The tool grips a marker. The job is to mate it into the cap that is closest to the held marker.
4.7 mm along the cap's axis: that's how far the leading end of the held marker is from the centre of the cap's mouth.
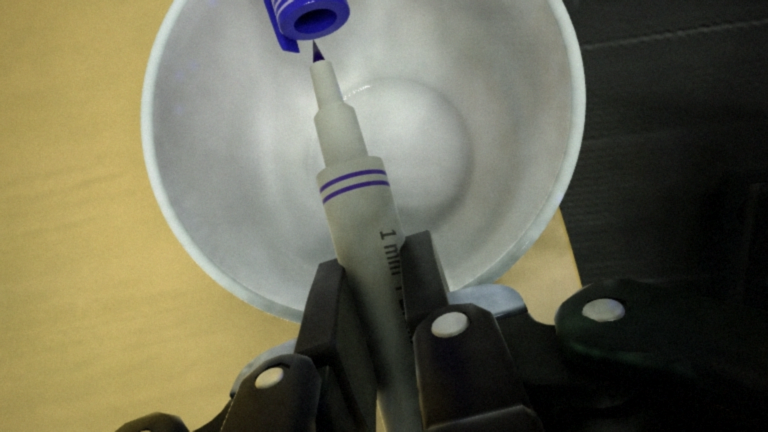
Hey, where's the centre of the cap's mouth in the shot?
(315, 21)
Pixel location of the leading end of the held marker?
(312, 37)
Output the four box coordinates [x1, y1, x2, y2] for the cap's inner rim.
[294, 8, 336, 33]
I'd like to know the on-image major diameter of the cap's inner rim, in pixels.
44 px
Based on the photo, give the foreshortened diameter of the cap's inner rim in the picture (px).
22 px
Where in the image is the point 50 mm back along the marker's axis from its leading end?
(367, 231)
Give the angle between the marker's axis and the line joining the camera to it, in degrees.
57 deg
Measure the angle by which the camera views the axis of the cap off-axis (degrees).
62 deg
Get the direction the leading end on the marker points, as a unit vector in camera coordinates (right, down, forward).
[-0.27, -0.94, 0.20]
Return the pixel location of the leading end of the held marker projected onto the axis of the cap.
(320, 39)
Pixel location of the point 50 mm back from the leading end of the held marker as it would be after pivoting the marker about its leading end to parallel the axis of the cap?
(372, 233)
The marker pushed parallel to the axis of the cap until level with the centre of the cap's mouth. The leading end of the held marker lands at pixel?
(307, 20)
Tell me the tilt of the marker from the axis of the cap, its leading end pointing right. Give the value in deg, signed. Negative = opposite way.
1
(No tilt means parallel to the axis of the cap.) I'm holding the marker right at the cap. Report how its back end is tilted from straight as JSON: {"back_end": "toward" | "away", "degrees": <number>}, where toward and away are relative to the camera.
{"back_end": "toward", "degrees": 6}
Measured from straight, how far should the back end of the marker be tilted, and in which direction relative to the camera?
6°, away from the camera
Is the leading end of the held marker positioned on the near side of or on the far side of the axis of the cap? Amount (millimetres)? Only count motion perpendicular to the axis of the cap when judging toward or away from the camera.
near side, 1.9 mm
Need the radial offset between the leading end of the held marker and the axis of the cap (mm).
2.7 mm
